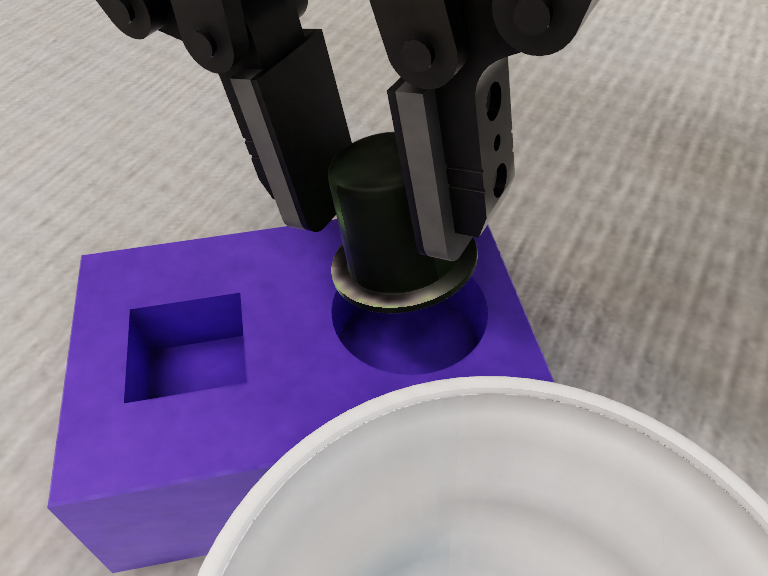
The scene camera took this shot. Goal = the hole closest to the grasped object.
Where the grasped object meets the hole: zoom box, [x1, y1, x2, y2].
[270, 60, 620, 410]
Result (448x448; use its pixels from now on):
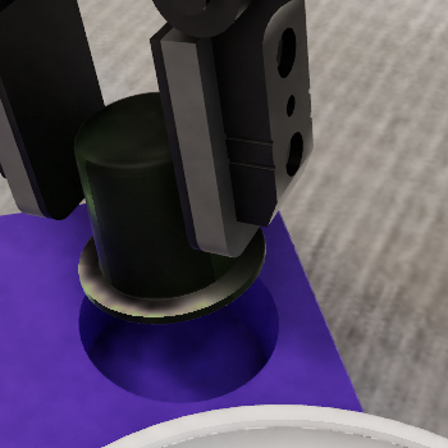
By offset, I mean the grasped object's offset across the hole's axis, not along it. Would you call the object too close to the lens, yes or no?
No
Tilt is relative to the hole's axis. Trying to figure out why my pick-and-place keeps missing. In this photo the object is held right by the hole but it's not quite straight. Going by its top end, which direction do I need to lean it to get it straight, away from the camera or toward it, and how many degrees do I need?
Toward the camera, 7.4°
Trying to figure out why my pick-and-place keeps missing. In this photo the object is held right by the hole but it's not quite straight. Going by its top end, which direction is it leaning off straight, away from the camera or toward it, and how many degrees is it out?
Away from the camera, 7.4°
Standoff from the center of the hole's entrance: 8.2 mm
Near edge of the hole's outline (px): (176, 403)
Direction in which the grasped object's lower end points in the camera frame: [0.18, 0.73, 0.66]
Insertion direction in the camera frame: [0.01, 0.65, 0.76]
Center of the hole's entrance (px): (178, 318)
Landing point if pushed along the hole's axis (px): (171, 288)
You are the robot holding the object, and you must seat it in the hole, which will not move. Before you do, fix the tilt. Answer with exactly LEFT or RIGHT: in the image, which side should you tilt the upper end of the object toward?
RIGHT
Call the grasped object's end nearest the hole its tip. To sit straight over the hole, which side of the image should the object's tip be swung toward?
Left
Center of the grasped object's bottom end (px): (171, 259)
